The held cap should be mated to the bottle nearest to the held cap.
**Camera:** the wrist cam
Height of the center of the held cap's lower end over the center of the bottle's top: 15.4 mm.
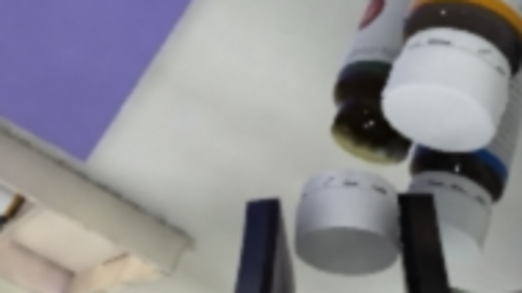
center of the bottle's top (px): x=369, y=142
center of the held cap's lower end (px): x=349, y=196
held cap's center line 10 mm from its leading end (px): x=347, y=237
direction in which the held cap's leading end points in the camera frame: [0.10, -0.82, 0.57]
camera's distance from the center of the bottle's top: 18.1 cm
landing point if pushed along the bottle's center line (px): x=372, y=135
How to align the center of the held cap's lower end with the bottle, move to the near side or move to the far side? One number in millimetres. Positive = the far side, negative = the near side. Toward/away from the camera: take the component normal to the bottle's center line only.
+3
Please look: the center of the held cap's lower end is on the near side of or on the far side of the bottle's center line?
near side
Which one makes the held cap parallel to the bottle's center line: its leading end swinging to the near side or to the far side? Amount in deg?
near side, 8.3 deg
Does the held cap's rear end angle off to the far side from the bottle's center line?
no
